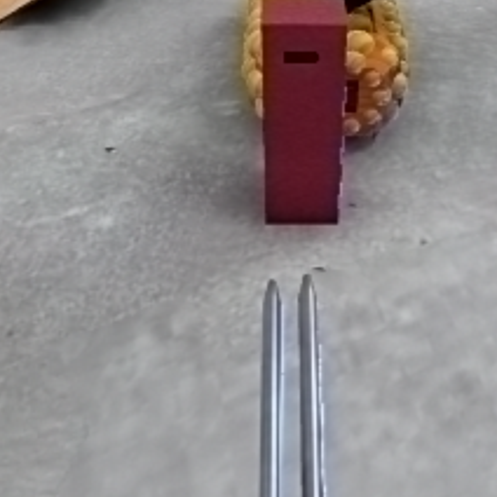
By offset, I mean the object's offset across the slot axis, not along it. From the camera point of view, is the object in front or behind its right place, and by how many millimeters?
In front, 2.0 mm

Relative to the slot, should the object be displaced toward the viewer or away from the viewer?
Away from the viewer

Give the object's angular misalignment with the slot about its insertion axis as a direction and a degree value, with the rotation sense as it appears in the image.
anticlockwise 12 deg

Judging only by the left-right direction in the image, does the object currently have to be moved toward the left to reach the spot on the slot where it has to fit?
No

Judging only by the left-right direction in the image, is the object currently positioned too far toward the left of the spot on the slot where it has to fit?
Yes
